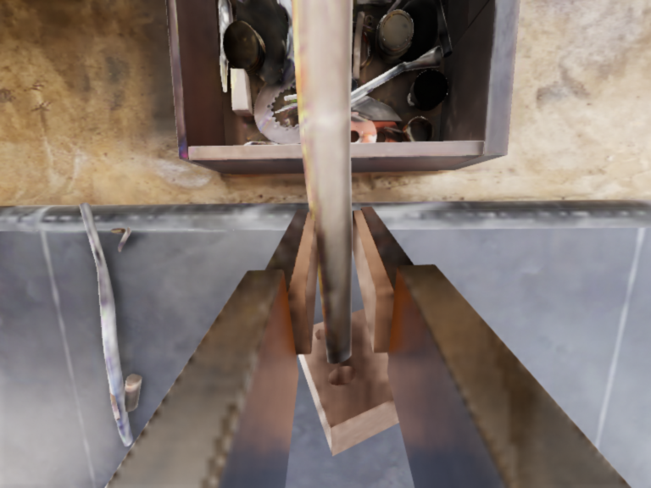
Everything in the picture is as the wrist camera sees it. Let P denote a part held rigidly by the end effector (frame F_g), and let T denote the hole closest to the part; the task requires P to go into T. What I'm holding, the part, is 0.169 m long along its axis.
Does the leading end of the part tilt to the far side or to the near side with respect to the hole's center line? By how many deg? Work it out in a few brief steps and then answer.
If it were straight, the part would be seen about 39° from end-on
It's seen about 42° from end-on
Its rear end leans 42 - 39 = 3° to the far side, so its leading end points to the near side
Answer: 3° to the near side
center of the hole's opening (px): (342, 375)
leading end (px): (339, 359)
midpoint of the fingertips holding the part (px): (335, 230)
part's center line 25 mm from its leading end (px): (337, 312)
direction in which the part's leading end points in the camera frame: [0.05, 0.92, 0.39]
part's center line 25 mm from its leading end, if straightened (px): (337, 314)
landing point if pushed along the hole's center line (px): (340, 375)
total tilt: 3°
